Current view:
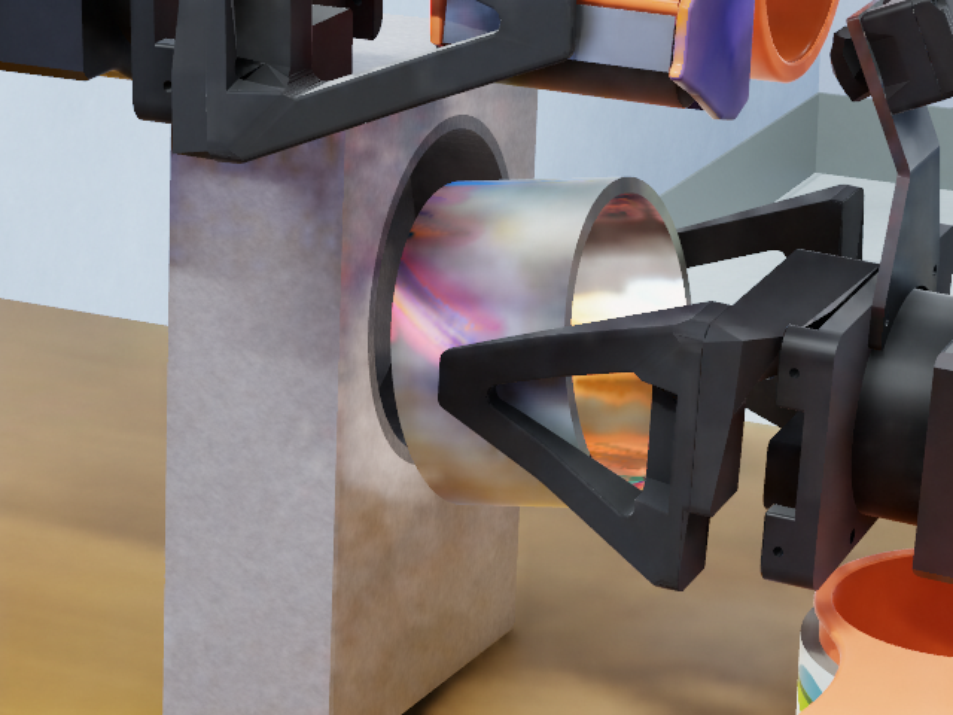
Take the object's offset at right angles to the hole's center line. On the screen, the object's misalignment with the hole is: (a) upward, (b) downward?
(b) downward

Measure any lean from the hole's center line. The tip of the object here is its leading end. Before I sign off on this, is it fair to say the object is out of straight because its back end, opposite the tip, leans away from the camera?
No

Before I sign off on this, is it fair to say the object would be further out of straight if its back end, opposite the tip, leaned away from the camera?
No

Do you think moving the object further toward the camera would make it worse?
No

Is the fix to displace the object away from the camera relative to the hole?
No

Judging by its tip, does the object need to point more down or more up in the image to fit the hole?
up

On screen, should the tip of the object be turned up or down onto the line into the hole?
up

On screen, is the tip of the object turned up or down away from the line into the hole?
down
